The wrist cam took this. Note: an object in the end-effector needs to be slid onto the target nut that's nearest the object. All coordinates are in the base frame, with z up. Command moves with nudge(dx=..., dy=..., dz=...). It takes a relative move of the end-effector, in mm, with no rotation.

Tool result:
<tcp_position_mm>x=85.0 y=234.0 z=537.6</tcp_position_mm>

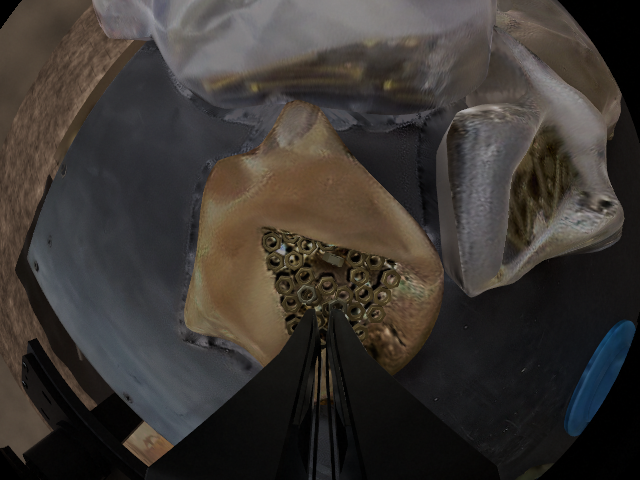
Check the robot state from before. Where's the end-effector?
x=85.0 y=234.0 z=537.6
